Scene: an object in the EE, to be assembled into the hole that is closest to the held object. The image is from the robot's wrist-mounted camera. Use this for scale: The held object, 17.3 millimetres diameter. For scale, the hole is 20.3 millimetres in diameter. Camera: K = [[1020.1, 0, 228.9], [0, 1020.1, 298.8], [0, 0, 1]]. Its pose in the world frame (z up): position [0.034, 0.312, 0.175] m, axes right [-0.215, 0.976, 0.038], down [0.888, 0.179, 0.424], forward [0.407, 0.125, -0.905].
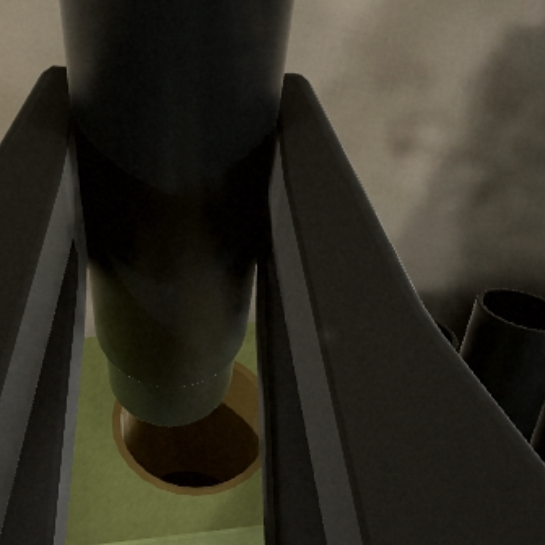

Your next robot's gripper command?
Swing the object's back end 4 degrees away from the camera, pivoting on its leading end. Shift the object 3.5 mm right and 1.8 mm away from the camera. Then push it straight in.
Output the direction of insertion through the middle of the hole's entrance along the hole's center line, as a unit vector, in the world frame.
[0.86, 0.14, -0.49]
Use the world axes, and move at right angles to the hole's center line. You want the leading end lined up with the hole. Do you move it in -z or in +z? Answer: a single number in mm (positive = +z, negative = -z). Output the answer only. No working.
-1.4
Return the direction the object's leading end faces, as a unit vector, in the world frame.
[0.82, 0.14, -0.55]
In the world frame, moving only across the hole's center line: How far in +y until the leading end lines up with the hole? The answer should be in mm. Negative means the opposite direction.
3.4
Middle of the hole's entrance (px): (194, 419)
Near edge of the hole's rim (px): (191, 487)
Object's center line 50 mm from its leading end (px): (175, 92)
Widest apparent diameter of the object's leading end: 123 px
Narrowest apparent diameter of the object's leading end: 109 px
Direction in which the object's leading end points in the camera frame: [-0.06, 0.52, 0.85]
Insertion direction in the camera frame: [-0.06, 0.58, 0.81]
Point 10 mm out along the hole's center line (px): (197, 382)
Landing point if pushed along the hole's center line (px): (168, 429)
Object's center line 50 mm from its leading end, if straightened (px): (180, 61)
